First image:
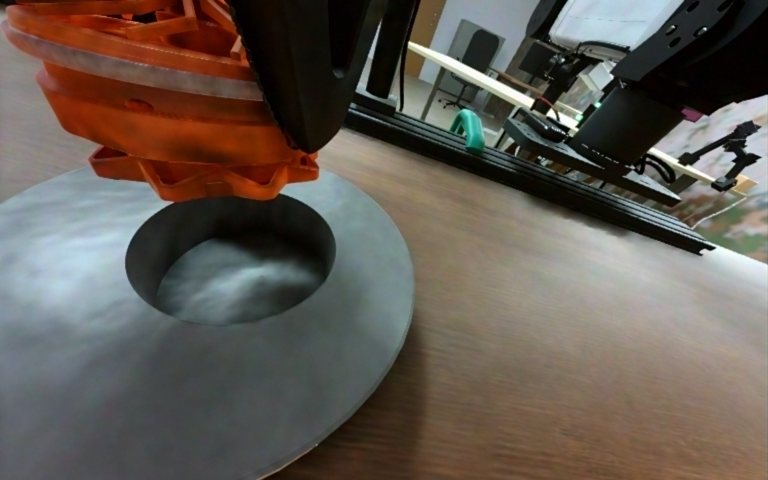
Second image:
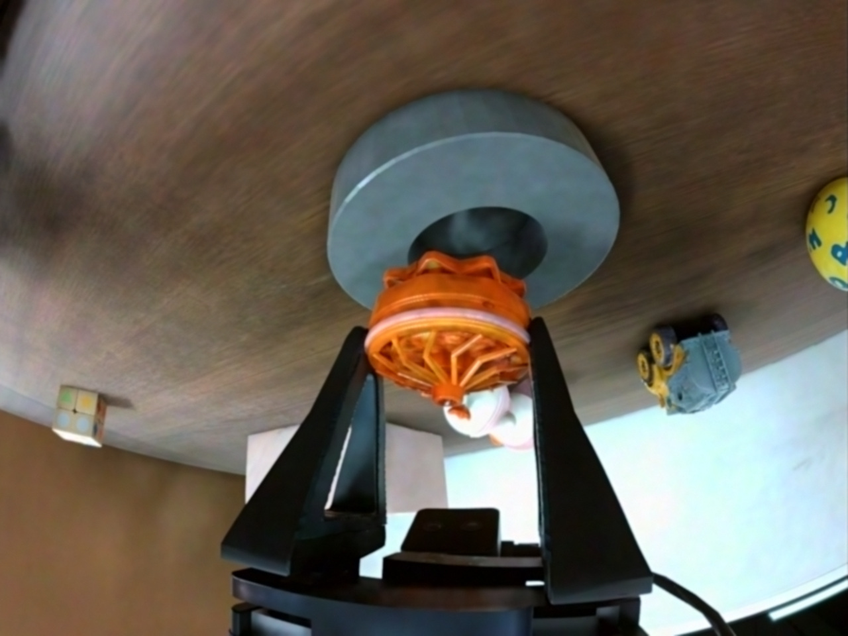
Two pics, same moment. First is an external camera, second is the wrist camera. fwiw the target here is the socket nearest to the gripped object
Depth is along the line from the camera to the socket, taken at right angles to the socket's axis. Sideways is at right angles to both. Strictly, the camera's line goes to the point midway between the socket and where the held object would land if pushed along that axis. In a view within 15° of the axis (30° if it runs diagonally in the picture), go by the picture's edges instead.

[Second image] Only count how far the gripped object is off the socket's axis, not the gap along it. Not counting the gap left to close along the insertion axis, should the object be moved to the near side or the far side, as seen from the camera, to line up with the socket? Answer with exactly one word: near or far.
far

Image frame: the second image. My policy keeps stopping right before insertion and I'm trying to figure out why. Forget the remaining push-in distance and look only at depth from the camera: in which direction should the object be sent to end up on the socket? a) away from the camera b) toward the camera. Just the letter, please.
a

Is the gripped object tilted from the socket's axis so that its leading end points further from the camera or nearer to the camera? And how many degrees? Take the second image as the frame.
Further, 4°

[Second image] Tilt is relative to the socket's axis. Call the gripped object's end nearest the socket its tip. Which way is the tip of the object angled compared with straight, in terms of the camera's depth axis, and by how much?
Away from the camera, 4°

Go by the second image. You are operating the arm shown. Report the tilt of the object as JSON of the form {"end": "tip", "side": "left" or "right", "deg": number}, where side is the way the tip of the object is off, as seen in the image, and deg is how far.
{"end": "tip", "side": "right", "deg": 8}
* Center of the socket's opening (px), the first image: x=249, y=240
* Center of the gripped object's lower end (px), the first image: x=228, y=158
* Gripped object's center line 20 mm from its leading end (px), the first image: x=212, y=70
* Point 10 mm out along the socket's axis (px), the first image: x=246, y=216
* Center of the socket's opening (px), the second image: x=478, y=256
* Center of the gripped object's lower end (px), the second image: x=452, y=298
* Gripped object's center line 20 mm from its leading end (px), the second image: x=449, y=352
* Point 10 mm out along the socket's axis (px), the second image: x=483, y=278
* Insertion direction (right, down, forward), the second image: [-0.08, -0.87, 0.48]
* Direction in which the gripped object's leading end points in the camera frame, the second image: [0.07, -0.85, 0.51]
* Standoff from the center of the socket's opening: 1.97 cm
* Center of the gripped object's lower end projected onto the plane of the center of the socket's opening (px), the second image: x=445, y=251
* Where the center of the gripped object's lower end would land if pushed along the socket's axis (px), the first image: x=236, y=212

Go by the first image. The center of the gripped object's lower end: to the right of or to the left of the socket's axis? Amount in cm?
Left, 0.25 cm
